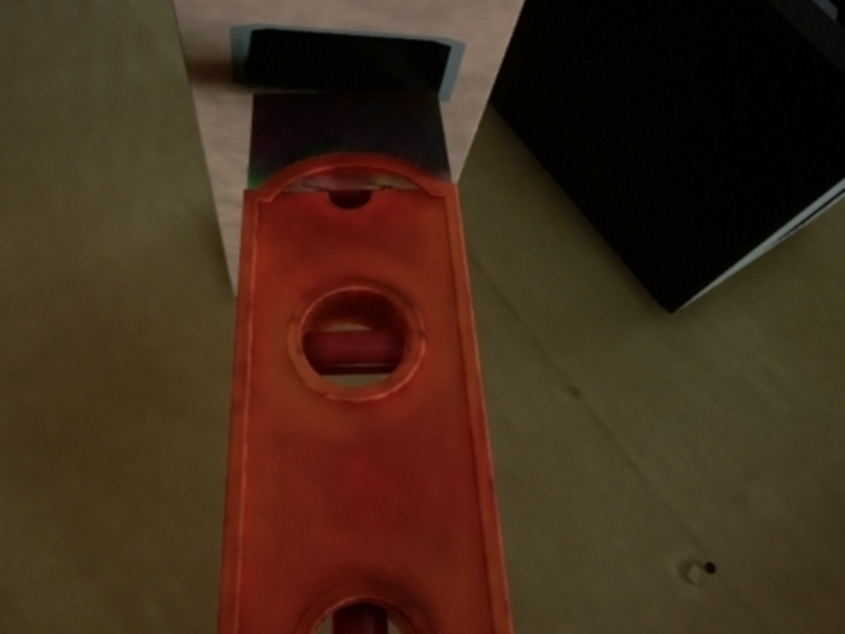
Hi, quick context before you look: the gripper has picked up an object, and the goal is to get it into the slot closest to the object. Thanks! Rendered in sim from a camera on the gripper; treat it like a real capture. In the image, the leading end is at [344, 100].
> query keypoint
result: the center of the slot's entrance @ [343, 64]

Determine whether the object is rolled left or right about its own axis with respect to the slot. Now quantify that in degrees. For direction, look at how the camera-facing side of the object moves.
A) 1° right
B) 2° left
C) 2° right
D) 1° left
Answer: B
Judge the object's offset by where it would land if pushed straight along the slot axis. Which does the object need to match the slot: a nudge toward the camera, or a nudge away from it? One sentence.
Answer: It needs a nudge toward the camera.
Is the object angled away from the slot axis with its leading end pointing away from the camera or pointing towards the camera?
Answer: away
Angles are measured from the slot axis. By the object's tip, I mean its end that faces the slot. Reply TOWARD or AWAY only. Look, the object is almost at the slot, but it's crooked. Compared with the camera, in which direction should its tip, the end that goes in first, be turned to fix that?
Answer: TOWARD
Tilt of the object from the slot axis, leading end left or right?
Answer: left
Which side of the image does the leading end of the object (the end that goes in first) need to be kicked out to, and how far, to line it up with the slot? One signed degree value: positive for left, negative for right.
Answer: -5°
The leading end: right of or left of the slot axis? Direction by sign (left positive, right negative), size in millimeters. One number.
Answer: -0.6
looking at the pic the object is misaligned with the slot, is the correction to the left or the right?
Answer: to the left
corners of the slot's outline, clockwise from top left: [239, 25], [453, 42], [437, 98], [245, 83]
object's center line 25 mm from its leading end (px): [347, 190]
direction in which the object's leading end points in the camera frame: [-0.01, -0.84, 0.55]
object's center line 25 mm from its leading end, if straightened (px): [336, 200]
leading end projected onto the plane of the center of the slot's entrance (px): [345, 82]
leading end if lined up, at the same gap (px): [342, 82]
